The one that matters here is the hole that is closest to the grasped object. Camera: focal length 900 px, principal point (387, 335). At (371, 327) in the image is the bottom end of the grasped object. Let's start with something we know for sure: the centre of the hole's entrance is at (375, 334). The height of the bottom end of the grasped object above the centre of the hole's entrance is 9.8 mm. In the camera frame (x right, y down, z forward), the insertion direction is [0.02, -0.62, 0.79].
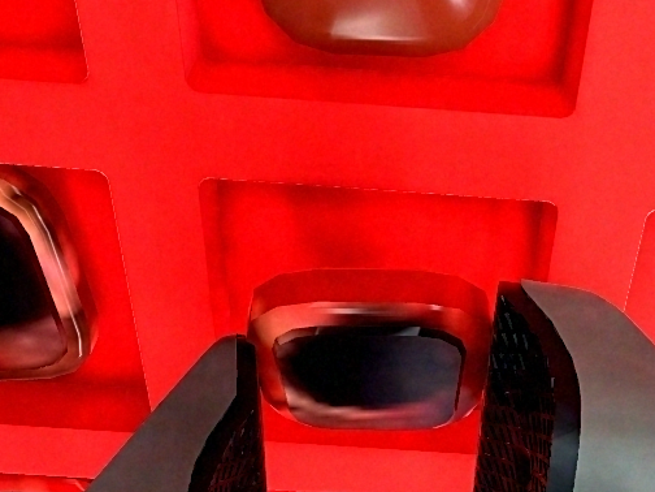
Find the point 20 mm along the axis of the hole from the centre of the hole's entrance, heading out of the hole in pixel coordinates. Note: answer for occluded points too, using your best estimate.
(370, 421)
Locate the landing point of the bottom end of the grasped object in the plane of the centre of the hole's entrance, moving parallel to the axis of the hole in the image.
(374, 288)
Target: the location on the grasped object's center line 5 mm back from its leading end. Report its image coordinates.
(371, 358)
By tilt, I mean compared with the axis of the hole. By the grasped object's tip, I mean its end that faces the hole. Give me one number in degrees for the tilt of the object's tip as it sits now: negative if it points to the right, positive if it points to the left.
+2°
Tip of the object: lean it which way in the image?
Right
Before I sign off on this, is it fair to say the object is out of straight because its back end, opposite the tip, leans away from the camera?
Yes
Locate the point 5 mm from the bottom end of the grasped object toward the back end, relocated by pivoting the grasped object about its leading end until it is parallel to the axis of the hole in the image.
(370, 349)
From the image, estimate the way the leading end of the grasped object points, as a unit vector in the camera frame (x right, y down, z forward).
[0.01, -0.89, 0.46]
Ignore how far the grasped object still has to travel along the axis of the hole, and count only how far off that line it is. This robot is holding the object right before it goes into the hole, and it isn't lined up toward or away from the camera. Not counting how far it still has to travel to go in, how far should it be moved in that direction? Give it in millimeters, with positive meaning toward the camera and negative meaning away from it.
-8.8 mm
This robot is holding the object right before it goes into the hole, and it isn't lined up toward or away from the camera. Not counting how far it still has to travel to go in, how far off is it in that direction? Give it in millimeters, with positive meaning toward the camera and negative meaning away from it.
+8.8 mm
